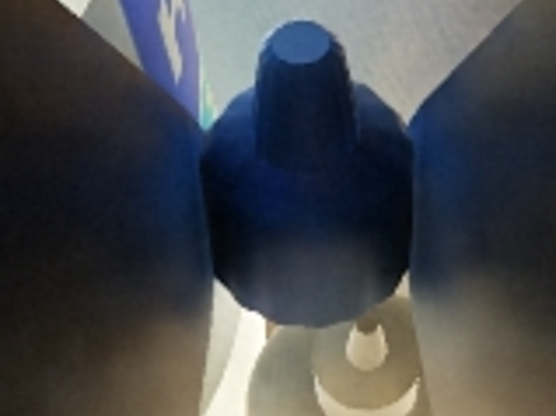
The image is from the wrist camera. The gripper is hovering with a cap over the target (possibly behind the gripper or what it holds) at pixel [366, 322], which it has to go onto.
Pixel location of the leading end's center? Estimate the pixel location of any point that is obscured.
[311, 235]
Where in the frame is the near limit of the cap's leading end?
[315, 329]
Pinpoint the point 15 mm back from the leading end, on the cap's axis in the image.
[306, 142]
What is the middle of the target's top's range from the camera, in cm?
13.5 cm
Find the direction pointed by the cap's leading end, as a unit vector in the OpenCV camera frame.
[0.06, 0.48, 0.88]
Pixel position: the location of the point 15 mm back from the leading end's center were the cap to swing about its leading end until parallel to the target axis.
[302, 163]
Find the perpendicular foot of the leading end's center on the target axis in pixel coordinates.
[366, 230]
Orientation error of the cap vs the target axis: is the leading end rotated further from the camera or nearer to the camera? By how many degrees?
8° nearer
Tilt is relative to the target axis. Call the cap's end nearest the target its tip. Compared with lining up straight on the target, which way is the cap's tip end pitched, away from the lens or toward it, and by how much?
Toward the lens, 8°
